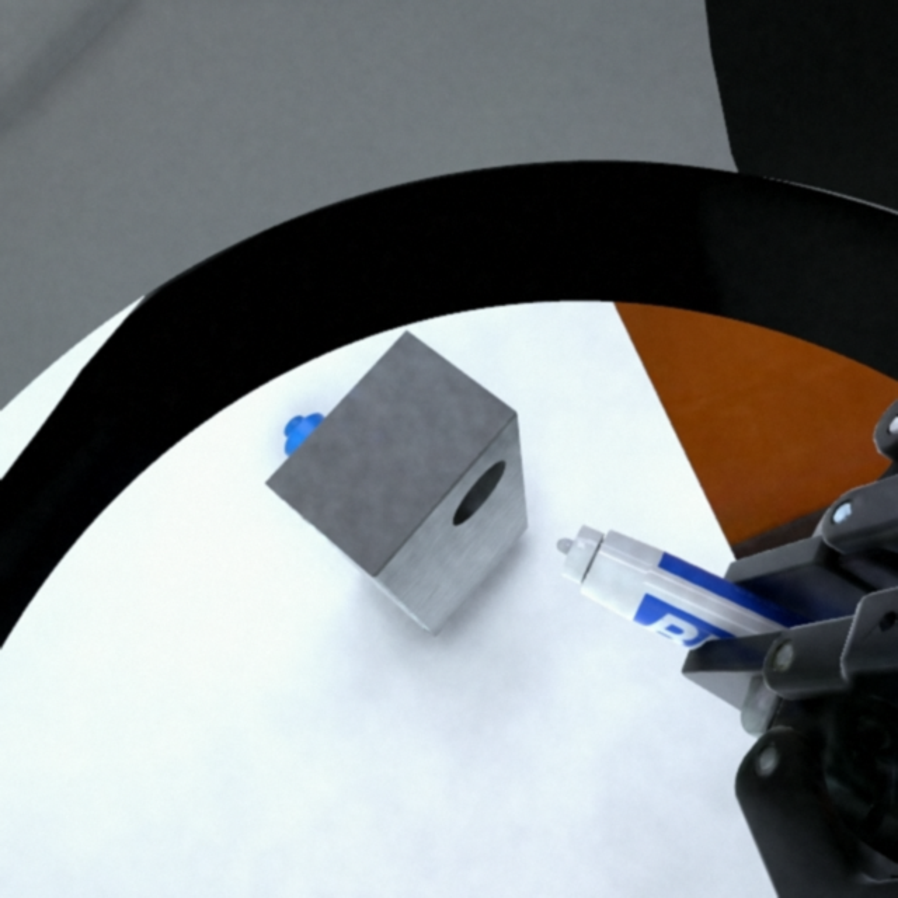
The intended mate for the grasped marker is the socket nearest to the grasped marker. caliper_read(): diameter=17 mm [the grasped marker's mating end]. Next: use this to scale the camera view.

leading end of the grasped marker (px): [557, 542]
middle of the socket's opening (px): [479, 493]
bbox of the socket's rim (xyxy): [452, 460, 505, 525]
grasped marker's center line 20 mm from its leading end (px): [639, 581]
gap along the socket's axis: 20 mm
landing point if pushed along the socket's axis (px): [491, 490]
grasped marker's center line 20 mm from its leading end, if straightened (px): [629, 598]
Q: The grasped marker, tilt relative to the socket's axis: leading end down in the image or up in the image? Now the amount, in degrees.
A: 13 degrees down
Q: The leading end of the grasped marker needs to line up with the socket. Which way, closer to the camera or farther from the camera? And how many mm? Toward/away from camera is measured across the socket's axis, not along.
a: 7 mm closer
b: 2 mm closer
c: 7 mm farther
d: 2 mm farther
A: a
